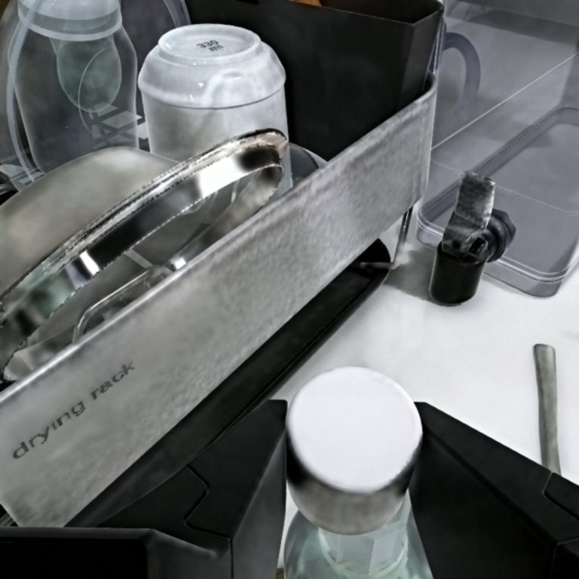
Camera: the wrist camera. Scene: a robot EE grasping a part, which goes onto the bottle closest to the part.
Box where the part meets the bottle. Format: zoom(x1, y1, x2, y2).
zoom(190, 339, 430, 579)
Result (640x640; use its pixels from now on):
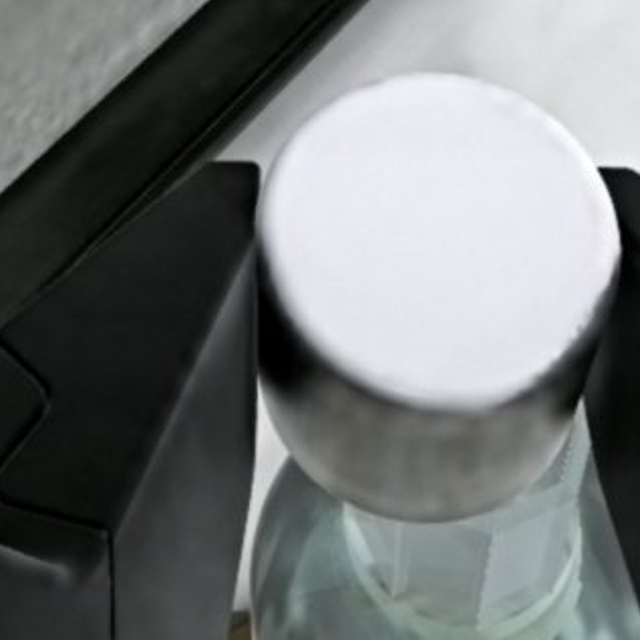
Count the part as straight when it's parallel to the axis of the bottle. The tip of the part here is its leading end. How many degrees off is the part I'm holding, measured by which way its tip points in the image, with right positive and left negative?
-2°
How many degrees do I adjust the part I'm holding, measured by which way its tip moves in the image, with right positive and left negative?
2°
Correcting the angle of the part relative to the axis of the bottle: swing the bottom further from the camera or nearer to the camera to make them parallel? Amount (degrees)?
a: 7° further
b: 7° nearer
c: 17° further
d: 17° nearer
b
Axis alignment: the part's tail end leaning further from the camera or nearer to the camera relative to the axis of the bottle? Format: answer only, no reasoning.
Nearer
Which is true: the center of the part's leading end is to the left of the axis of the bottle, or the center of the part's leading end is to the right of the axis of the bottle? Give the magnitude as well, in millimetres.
Left, 5.0 mm
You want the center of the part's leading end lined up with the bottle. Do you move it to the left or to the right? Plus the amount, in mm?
Right, 5.0 mm
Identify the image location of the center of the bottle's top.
(478, 414)
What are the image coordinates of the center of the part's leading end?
(416, 357)
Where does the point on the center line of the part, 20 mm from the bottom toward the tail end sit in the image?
(436, 230)
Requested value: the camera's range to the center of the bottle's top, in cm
11.9 cm
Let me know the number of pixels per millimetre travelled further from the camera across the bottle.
12.4
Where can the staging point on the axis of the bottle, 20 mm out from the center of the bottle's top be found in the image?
(500, 267)
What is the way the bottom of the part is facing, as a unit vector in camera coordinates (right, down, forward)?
[0.02, 0.65, 0.76]
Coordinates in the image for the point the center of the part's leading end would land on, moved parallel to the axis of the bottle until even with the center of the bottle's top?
(411, 413)
